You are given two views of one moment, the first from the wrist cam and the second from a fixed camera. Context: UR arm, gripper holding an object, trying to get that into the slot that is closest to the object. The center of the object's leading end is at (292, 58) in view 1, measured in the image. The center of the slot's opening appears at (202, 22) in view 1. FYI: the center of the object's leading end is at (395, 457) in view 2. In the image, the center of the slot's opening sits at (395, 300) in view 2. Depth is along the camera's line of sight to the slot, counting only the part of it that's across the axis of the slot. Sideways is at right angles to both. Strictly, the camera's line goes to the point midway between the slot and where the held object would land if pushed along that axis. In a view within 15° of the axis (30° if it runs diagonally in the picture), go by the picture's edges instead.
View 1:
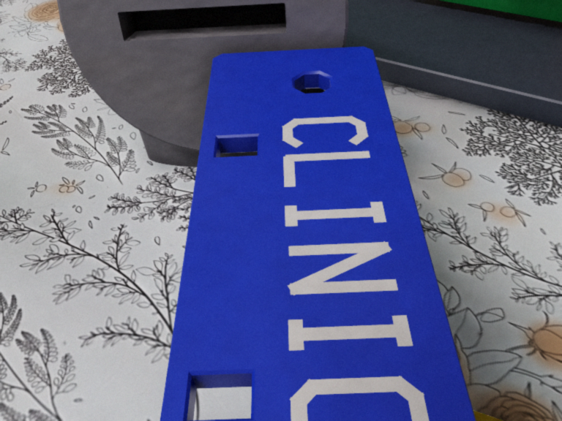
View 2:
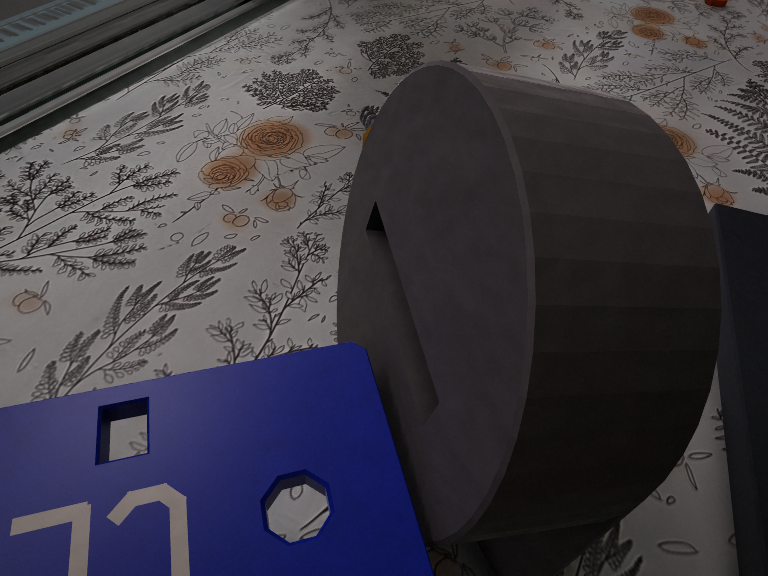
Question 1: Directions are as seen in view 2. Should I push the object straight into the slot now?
No. Tilt the object's back end 10 deg up in the image and 9 deg closer to the camera, pivoting on its leading end. Move the object 35 mm up in the image and 6 mm farther from the camera. Then guide it straight in.
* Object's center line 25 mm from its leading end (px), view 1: (295, 96)
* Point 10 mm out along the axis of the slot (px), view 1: (196, 29)
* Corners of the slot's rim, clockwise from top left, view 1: (117, 12), (284, 2), (286, 32), (123, 41)
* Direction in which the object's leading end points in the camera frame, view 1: [-0.02, -0.72, 0.70]
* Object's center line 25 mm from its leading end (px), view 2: (278, 486)
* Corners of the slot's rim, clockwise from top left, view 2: (375, 200), (439, 402), (421, 428), (365, 229)
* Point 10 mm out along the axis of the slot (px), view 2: (355, 299)
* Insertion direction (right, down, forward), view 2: [0.94, 0.03, 0.35]
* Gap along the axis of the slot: 4 mm
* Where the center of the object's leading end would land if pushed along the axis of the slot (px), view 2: (411, 456)
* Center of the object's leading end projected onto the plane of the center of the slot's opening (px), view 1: (293, 55)
